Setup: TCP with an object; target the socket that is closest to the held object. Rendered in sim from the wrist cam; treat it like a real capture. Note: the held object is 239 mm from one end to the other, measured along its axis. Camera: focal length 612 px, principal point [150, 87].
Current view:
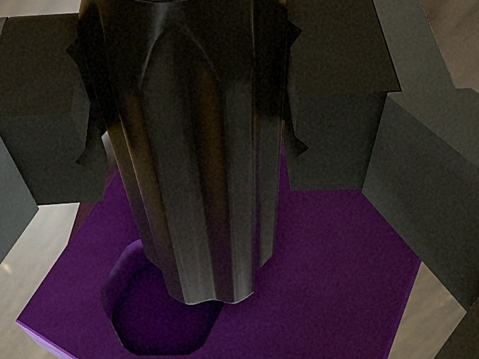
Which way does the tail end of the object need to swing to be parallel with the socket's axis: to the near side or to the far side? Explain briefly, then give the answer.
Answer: If it were straight, the object would be seen about 22° from end-on
It's seen about 25° from end-on
Its tail end leans 25 - 22 = 3° to the far side, so its leading end points to the near side
So: near side
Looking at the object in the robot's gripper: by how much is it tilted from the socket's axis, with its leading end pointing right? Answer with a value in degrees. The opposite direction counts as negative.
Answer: 0
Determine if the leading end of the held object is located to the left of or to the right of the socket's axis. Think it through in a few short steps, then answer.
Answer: Leading end at [210, 254], socket at [162, 293]
Gap along the axis ≈ 6.6 mm
Pushed straight in, it lands at [211, 267]
Its miss has a component of 53.2 px right
Scale that way ≈ 5.32 px/mm
Offset = 53.2 / 5.32 = 10.0 mm
So: right
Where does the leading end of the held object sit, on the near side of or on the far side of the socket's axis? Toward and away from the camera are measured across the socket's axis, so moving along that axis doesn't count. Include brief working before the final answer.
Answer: Leading end at [210, 254], socket at [162, 293]
Gap along the axis ≈ 6.6 mm
Pushed straight in, it lands at [211, 267]
Its miss has a component of 15.5 px to the far side
Scale that way ≈ 5.25 px/mm
Offset = 15.5 / 5.25 = 3.0 mm
So: far side
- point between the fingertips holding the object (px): [186, 32]
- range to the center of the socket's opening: 12.0 cm
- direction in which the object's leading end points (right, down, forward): [0.13, 0.65, 0.75]
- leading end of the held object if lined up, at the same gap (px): [159, 280]
